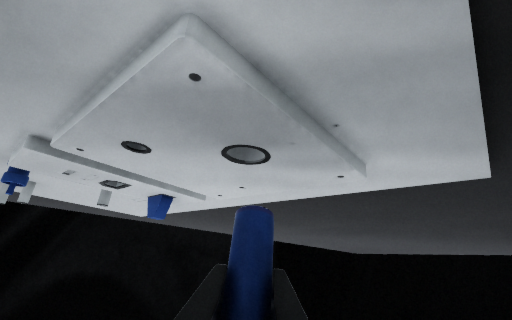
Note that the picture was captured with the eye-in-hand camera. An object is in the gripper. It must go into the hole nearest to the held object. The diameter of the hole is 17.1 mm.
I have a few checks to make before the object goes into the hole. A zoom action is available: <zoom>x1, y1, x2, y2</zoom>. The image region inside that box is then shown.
<zoom>140, 70, 390, 320</zoom>
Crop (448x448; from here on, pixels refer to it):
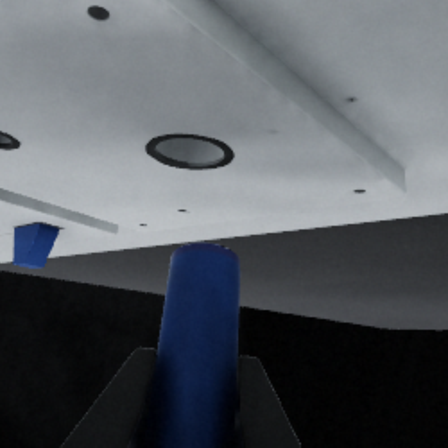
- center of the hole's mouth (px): (189, 153)
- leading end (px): (205, 259)
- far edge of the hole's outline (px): (189, 165)
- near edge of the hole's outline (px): (190, 138)
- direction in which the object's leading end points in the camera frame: [0.08, -0.75, 0.66]
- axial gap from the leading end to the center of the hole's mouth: 25 mm
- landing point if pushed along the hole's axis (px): (214, 159)
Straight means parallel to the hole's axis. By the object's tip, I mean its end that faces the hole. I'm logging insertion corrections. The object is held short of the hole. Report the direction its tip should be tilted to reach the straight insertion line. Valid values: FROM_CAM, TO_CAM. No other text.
TO_CAM
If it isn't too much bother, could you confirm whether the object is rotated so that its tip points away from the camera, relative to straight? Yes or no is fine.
Yes
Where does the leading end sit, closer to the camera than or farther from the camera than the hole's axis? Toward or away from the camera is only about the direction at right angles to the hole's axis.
farther
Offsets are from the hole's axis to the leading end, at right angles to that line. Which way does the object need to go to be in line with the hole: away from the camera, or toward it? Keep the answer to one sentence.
It needs to go toward the camera.
